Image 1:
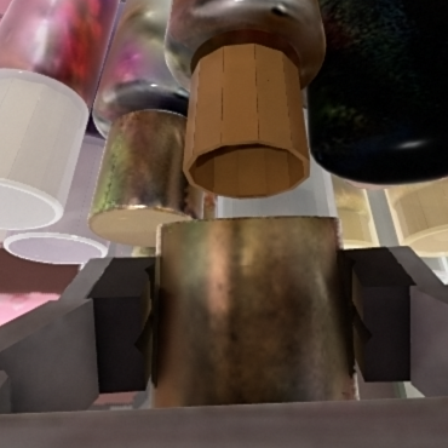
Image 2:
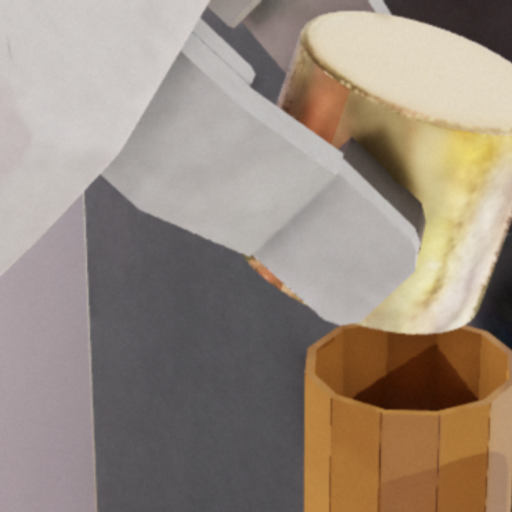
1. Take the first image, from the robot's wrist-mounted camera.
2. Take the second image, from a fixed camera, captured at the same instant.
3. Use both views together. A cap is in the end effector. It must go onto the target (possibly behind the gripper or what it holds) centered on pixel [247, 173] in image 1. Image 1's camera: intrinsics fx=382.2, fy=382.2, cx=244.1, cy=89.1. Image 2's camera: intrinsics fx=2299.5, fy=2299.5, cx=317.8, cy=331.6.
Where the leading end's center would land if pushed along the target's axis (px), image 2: [356, 359]
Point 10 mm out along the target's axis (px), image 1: [248, 210]
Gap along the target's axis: 16.2 mm
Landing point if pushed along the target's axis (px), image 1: [247, 157]
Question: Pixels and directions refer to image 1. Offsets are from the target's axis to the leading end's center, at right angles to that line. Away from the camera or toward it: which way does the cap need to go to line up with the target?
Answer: away
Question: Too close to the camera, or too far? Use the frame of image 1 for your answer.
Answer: Too close.
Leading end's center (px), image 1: [249, 222]
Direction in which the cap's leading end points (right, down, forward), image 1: [-0.03, -0.93, 0.38]
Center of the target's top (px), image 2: [411, 362]
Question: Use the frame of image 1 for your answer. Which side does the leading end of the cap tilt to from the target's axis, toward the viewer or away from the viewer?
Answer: Toward
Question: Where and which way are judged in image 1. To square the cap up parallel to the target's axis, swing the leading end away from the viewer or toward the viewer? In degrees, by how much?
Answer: Away, 16.8°
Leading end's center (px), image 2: [357, 265]
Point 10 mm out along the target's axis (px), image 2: [413, 305]
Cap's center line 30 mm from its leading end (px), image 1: [254, 386]
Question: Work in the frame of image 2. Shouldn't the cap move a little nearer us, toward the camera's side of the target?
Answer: Yes
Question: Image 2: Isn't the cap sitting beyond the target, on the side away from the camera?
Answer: Yes
